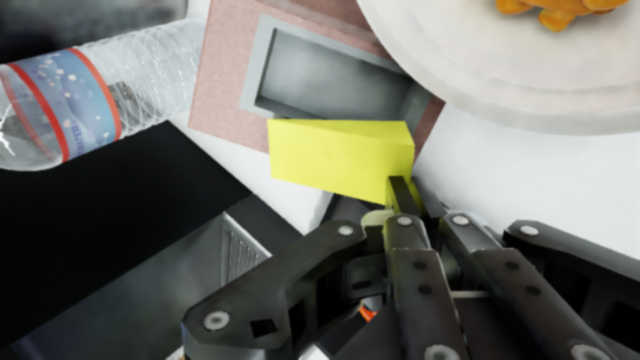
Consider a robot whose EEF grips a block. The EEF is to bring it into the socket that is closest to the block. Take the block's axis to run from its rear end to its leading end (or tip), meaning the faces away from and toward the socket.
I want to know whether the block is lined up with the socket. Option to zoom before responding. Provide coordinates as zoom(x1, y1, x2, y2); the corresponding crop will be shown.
zoom(140, 0, 470, 330)
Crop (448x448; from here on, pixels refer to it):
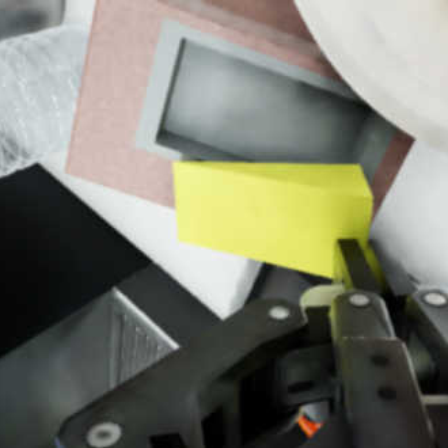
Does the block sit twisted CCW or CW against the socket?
It sits twisted 18° CCW.
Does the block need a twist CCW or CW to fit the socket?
It needs an 18° twist CW.
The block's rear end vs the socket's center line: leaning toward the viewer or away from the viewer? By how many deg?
1° toward
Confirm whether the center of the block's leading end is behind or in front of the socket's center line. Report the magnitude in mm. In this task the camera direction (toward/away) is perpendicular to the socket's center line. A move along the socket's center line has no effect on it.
24.5 mm behind
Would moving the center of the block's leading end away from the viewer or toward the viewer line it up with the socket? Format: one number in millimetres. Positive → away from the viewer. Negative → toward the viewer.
-24.5
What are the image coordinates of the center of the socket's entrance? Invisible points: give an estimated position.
(265, 127)
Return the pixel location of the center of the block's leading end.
(265, 204)
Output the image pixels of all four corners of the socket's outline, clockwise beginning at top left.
(181, 37), (383, 110), (338, 207), (153, 143)
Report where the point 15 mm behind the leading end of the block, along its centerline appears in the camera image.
(265, 224)
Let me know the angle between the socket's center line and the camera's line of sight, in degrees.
18
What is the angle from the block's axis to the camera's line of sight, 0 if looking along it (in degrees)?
25
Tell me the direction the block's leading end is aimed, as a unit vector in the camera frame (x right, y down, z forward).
[0.02, -0.48, 0.87]
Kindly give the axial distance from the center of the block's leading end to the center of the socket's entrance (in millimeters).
5.9
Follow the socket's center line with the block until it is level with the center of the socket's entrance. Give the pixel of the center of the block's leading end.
(265, 197)
